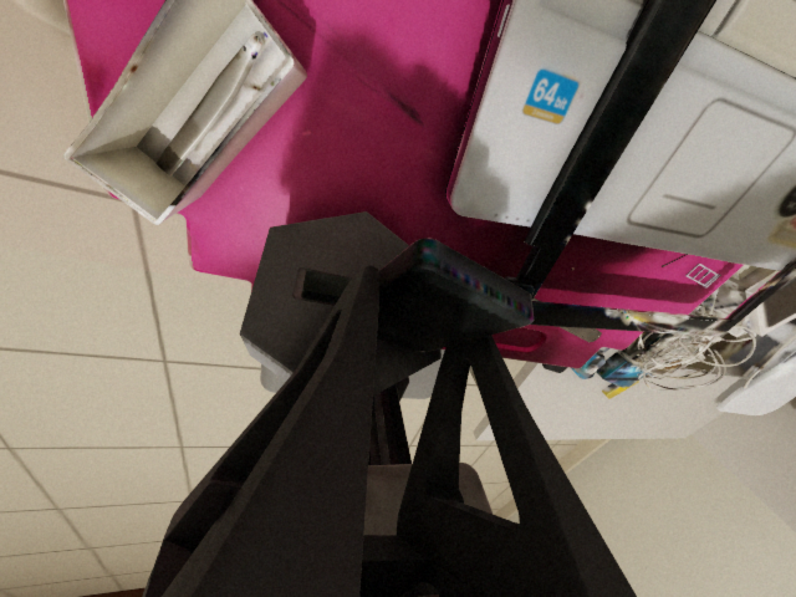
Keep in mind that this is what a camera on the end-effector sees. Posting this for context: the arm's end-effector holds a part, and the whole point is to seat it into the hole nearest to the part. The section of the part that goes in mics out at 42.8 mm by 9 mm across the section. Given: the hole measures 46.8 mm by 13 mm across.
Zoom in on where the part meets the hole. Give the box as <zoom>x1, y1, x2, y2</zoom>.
<zoom>240, 220, 570, 550</zoom>
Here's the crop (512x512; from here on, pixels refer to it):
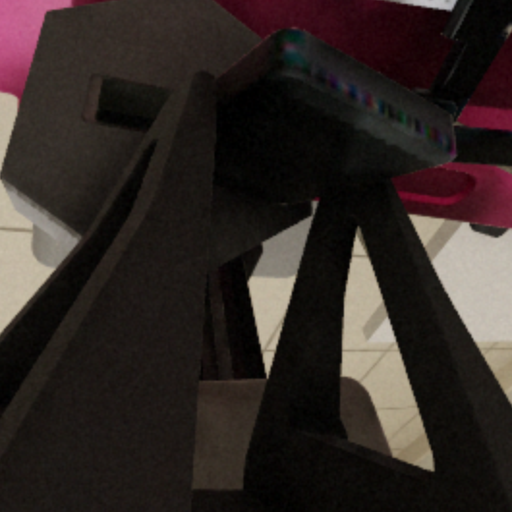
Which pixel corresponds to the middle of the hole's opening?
(183, 115)
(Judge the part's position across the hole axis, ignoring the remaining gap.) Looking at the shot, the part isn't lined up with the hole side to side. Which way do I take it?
Left
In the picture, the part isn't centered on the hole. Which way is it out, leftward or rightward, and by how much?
Rightward, 10.4 mm
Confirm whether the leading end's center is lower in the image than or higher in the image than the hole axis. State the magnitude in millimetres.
lower, 17.1 mm
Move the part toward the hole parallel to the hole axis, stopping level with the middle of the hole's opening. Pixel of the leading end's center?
(216, 176)
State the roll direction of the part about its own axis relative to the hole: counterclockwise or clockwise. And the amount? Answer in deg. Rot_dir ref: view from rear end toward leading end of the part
clockwise, 6 degrees
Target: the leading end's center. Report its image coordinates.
(222, 171)
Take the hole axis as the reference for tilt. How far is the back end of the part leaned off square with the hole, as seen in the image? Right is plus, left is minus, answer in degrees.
11°
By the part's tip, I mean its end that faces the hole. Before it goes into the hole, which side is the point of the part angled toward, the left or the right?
It's angled toward the left.
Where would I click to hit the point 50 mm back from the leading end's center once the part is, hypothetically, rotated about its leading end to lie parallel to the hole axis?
(320, 89)
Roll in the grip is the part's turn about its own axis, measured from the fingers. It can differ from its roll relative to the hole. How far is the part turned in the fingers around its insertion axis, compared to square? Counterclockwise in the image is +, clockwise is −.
2°
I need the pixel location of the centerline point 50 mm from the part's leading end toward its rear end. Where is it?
(365, 105)
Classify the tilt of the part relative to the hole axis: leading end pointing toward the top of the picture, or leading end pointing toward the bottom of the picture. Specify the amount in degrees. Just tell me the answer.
up, 1 degree
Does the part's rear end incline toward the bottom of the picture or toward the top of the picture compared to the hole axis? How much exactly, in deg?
down, 1 degree
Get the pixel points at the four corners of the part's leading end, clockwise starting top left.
(156, 131), (284, 177), (282, 207), (147, 164)
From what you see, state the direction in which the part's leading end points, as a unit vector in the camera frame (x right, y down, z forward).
[-0.54, 0.32, 0.78]
